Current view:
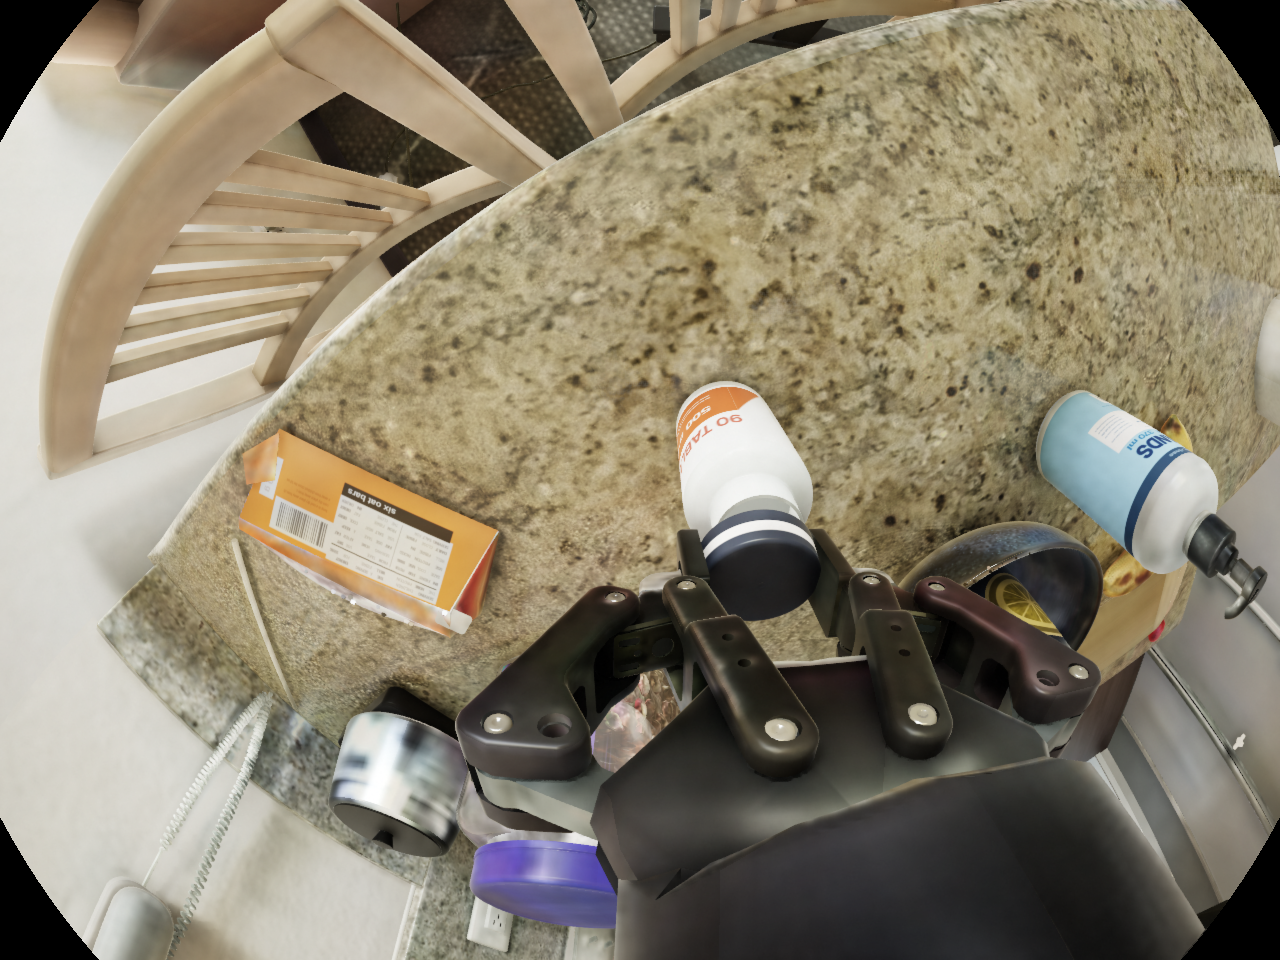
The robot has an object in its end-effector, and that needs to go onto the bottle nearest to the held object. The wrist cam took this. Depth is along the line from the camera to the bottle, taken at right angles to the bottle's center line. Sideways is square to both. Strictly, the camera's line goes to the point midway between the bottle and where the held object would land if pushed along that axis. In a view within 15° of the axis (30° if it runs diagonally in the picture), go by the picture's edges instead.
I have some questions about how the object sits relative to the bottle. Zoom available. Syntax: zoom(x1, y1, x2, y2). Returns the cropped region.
zoom(650, 450, 820, 620)
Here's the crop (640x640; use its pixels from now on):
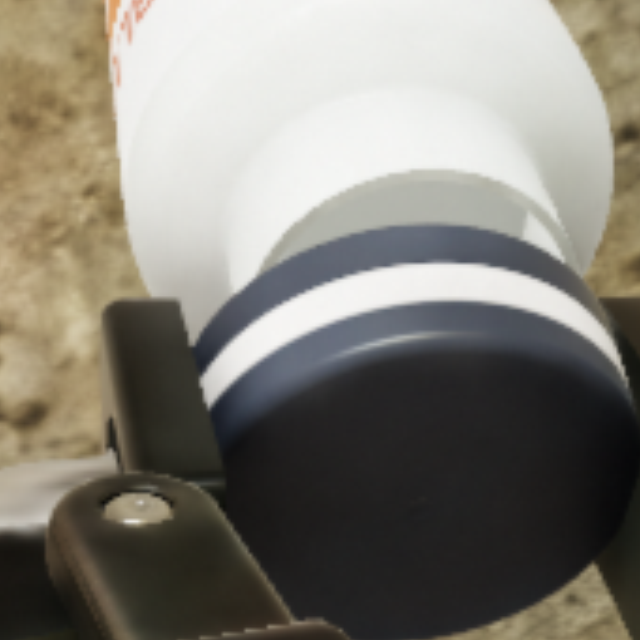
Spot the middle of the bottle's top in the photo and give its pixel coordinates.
[414, 321]
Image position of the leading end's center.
[397, 388]
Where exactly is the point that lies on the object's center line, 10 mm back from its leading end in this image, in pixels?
[413, 471]
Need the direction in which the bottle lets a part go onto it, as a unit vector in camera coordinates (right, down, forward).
[0.03, -0.46, 0.89]
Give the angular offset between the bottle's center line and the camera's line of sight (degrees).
35
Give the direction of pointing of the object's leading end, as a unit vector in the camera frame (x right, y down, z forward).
[0.03, -0.60, 0.80]
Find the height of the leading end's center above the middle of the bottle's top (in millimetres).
4.2
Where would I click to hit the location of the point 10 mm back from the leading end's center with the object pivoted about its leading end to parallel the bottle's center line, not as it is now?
[416, 456]
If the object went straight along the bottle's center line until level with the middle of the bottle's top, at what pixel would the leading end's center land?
[389, 362]
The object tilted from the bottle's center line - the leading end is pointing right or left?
Right
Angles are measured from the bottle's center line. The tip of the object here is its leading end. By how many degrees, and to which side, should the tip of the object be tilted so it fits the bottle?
4° to the left
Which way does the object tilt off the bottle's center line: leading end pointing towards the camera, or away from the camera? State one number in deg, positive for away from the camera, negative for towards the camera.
-9
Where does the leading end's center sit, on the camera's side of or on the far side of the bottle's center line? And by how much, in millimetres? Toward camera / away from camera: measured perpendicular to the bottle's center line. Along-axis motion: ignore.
3.5 mm to the far side
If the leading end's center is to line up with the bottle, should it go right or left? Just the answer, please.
Right
